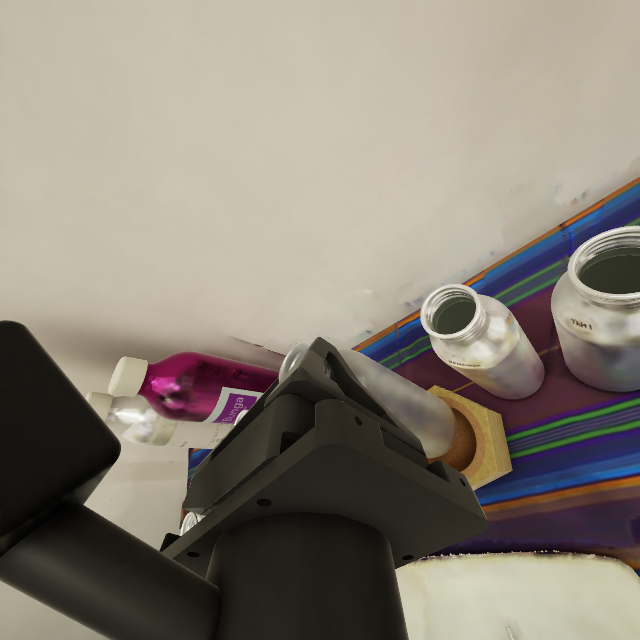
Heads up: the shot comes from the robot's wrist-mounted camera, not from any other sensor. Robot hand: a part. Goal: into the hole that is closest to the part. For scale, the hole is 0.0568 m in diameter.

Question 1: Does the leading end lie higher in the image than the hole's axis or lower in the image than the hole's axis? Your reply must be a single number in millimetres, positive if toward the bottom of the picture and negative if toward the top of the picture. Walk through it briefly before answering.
Leading end at [427, 425], hole at [440, 437]
Gap along the axis ≈ 9.3 mm
Pushed straight in, it lands at [432, 426]
Its miss has a component of 9.5 px toward the top of the picture
Scale that way ≈ 1.2 px/mm
Offset = 9.5 / 1.2 = 7.9 mm
=> -7.9

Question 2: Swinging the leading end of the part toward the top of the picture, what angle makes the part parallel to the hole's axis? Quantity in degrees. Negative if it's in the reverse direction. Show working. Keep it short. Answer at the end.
Leading end at [427, 425]
50 mm back along its center line: [394, 411]
If it were straight, that would be at [398, 420]
The difference has a component of 8.8 px toward the top of the picture
At about 1.35 px/mm, that's 8.8 / 1.35 = 6.5 mm
Its rear end leans asin(6.5 / 50) = 7° that way, so its leading end points toward the bottom of the picture
=> +7

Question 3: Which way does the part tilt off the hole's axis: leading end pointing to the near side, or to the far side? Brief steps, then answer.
Leading end at [427, 425]
50 mm back along its center line: [394, 411]
If it were straight, that would be at [398, 420]
The difference has a component of 5.2 px to the far side
At about 1.17 px/mm, that's 5.2 / 1.17 = 4.4 mm
Its rear end leans asin(4.4 / 50) = 5° that way, so its leading end points to the near side
=> near side

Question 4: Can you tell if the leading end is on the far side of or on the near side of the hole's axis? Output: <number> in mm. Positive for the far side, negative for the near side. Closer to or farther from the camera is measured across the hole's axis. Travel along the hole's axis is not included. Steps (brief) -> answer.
Leading end at [427, 425], hole at [440, 437]
Gap along the axis ≈ 9.3 mm
Pushed straight in, it lands at [432, 426]
Its miss has a component of 8.5 px to the far side
Scale that way ≈ 1.14 px/mm
Offset = 8.5 / 1.14 = 7.5 mm
=> +7.5

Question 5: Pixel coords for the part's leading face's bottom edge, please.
[425, 457]

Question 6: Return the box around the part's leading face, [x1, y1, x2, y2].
[402, 396, 457, 458]

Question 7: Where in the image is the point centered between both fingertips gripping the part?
[308, 359]

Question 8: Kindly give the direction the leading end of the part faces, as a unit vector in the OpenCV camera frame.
[0.74, 0.43, 0.52]

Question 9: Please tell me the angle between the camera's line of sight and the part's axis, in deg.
31

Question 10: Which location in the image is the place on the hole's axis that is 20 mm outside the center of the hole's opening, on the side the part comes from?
[430, 436]
